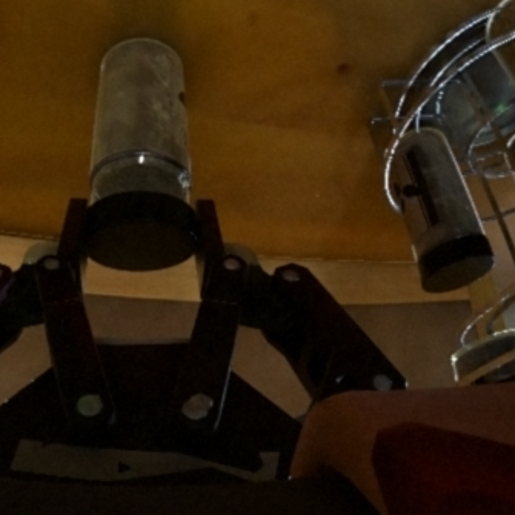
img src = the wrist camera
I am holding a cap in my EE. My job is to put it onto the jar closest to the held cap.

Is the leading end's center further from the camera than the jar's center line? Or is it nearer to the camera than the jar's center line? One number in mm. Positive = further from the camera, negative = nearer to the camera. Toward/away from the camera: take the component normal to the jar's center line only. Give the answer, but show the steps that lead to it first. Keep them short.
Leading end at (139, 221), jar at (139, 208)
Gap along the axis ≈ 7.7 mm
Pushed straight on, it lands at (140, 205)
Its miss has a component of 3.3 px nearer to the camera
Scale that way ≈ 1.4 px/mm
Offset = 3.3 / 1.4 = 2.4 mm
So: -2.4
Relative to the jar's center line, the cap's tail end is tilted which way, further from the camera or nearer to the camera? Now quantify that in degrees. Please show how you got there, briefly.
If it were straight, the cap would be seen about 57° from end-on
It's seen about 61° from end-on
Its tail end leans 61 - 57 = 4° further from the camera, so its leading end points nearer to the camera
So: further, 4°
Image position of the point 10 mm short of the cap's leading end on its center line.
(140, 243)
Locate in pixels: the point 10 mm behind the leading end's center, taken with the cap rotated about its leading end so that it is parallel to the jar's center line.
(139, 242)
